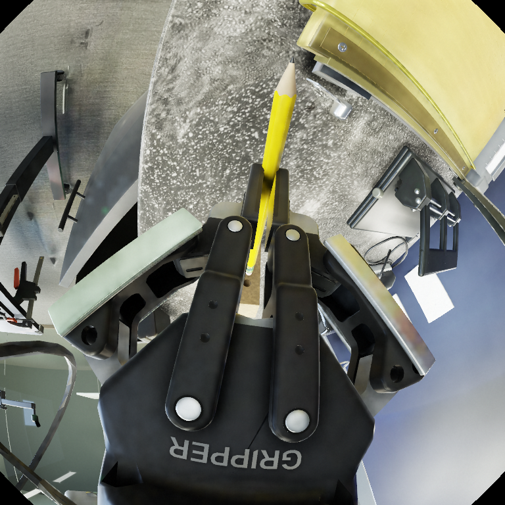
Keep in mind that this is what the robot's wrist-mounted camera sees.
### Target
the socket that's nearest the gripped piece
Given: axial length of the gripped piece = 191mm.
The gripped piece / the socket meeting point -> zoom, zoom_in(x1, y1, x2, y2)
zoom_in(200, 230, 300, 330)
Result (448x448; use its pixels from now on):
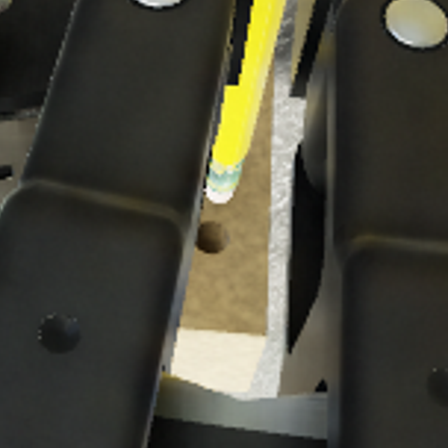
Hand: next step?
Swing the gripped piece's back end 11° away from the camera, pivoting on its leading end. Shift the gripped piece 3.1 mm away from the camera. Then push it straight in.
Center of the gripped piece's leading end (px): (219, 190)
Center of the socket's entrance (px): (211, 237)
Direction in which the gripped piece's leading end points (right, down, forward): [-0.09, 0.43, 0.90]
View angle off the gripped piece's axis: 21°
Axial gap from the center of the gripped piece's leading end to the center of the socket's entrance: 26.4 mm
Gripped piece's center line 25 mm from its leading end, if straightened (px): (232, 124)
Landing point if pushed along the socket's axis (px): (207, 248)
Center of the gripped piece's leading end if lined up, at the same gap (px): (222, 179)
